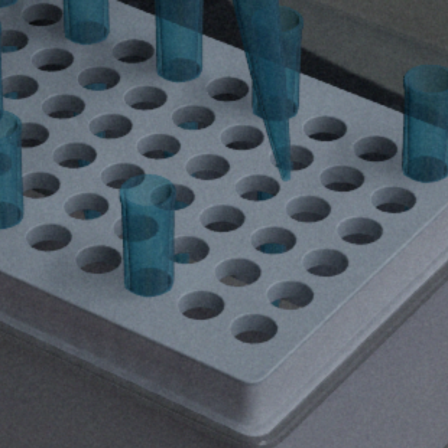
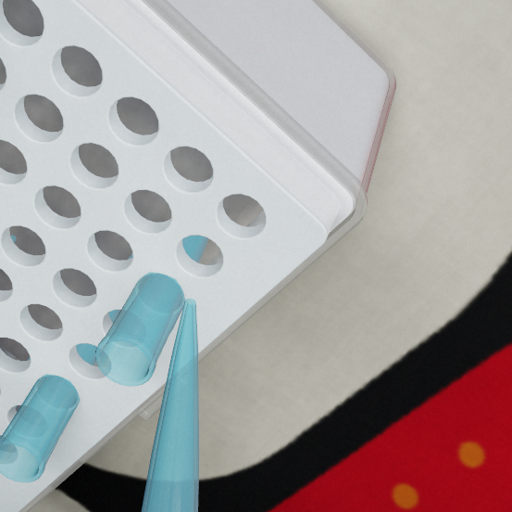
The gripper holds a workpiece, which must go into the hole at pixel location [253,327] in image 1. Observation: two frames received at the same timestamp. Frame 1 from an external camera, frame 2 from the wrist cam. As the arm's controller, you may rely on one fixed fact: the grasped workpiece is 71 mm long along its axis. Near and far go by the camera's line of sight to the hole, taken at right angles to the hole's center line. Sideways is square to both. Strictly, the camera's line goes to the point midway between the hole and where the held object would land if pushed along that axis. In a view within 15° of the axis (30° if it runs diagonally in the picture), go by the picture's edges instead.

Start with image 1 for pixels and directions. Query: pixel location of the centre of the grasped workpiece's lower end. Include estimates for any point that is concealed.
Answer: (286, 177)

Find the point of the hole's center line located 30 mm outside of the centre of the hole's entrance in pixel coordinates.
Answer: (255, 181)

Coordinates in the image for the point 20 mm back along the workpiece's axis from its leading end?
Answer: (271, 92)

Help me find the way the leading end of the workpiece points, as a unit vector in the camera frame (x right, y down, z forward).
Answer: [0.15, 0.62, 0.77]

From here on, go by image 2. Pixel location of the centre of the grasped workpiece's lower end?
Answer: (190, 302)

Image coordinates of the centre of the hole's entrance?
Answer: (240, 217)

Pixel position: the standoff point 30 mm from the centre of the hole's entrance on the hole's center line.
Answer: (187, 327)

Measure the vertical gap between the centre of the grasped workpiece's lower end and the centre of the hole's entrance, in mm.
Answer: 31.0

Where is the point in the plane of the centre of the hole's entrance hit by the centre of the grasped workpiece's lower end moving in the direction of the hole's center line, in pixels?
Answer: (245, 189)

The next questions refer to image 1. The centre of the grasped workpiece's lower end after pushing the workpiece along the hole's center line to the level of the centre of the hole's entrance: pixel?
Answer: (283, 329)

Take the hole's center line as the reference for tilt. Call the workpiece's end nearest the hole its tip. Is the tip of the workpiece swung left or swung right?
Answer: It's swung right.

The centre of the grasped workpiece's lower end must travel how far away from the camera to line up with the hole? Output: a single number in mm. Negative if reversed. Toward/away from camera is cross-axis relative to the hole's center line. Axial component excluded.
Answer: 0.3

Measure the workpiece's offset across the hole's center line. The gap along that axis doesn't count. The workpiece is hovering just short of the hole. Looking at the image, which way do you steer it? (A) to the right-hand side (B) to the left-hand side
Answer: B

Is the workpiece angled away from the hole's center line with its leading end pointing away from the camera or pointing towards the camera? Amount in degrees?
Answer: 12 degrees away
